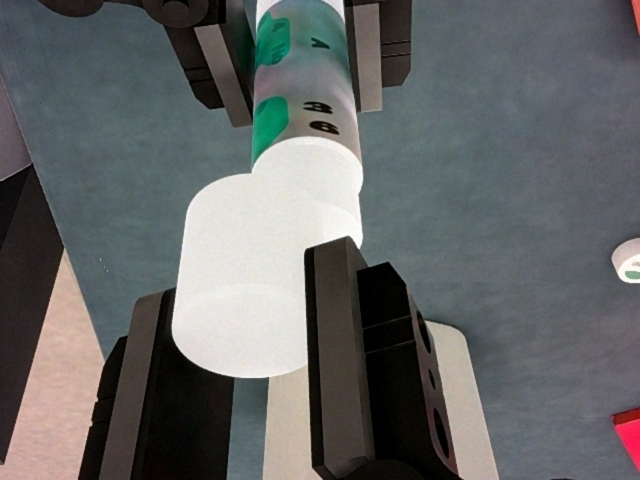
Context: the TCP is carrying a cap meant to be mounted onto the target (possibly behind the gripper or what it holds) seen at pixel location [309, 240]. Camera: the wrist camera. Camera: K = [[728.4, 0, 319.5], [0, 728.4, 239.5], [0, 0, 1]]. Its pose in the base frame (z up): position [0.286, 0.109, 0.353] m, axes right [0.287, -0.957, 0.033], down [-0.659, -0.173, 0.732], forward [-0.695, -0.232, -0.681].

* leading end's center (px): (255, 223)
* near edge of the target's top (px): (311, 202)
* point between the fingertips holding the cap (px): (266, 332)
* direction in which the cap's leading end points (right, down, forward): [-0.03, -0.73, 0.68]
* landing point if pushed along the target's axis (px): (256, 196)
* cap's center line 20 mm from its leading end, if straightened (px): (251, 317)
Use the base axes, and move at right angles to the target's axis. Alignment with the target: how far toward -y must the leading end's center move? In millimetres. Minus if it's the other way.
12.4
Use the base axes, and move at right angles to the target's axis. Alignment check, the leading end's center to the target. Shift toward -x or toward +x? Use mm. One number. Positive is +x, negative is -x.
-8.6
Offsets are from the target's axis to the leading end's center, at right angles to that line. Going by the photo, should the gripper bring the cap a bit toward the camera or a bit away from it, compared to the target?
A bit away from the camera, 11.5 mm.
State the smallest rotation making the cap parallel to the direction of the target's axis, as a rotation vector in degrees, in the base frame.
[0, 0, 0]
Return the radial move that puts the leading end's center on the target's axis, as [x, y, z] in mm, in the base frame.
[-8.6, -12.4, 0.0]
